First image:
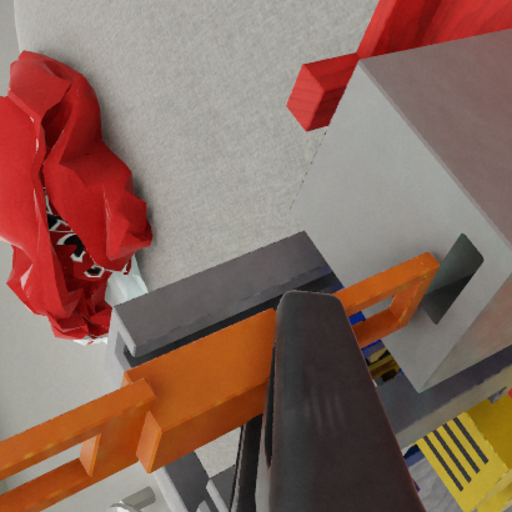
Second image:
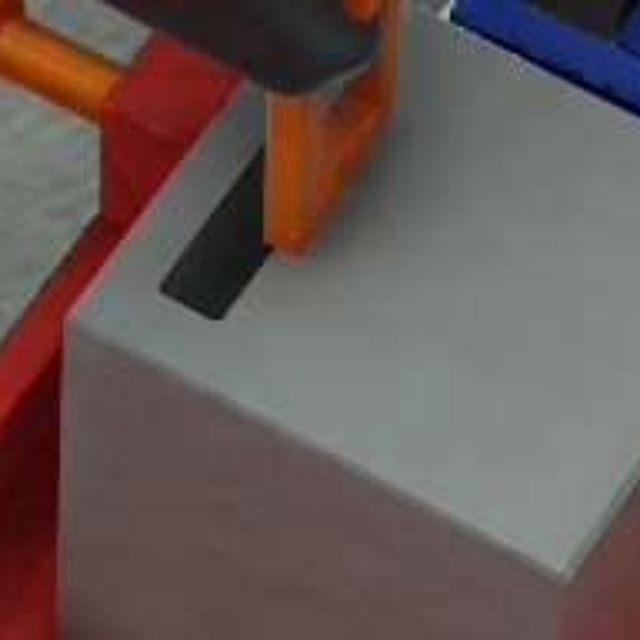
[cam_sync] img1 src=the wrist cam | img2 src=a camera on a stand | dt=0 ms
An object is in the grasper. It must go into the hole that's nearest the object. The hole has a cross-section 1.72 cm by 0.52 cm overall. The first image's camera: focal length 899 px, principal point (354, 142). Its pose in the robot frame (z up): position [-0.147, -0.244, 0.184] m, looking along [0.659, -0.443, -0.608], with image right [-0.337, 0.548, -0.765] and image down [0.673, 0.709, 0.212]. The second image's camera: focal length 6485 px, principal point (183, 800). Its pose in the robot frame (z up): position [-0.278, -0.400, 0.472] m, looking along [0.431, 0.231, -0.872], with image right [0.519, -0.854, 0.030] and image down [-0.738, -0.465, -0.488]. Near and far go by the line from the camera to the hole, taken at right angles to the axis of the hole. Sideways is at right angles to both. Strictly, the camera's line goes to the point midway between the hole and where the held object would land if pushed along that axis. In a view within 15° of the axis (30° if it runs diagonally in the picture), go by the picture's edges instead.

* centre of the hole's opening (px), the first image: (448, 280)
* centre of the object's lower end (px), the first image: (418, 288)
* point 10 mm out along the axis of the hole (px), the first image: (398, 302)
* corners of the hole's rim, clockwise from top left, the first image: (462, 231), (485, 259), (436, 326), (416, 299)
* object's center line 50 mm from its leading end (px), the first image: (115, 433)
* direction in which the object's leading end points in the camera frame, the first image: [0.75, -0.24, 0.62]
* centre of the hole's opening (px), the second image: (250, 220)
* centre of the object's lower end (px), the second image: (328, 174)
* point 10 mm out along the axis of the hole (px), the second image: (256, 137)
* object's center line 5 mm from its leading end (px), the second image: (330, 131)
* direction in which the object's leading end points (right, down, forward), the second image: [-0.01, 0.51, 0.86]
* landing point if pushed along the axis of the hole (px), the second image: (327, 181)
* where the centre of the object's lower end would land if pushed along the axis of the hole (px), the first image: (422, 287)

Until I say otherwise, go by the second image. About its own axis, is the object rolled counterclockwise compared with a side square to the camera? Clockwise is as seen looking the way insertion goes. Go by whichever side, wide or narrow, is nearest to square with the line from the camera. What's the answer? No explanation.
no

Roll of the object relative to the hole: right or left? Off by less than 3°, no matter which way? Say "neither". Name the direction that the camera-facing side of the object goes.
right

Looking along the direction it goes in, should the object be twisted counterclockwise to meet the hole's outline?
No.

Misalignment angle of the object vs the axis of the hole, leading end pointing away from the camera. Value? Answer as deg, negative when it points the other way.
-1

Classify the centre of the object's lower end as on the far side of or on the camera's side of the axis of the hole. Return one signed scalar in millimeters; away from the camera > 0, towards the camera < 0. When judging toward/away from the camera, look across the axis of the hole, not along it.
+3.8

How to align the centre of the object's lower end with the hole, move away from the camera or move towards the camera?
towards

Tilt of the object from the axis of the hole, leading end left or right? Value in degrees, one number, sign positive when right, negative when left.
+1
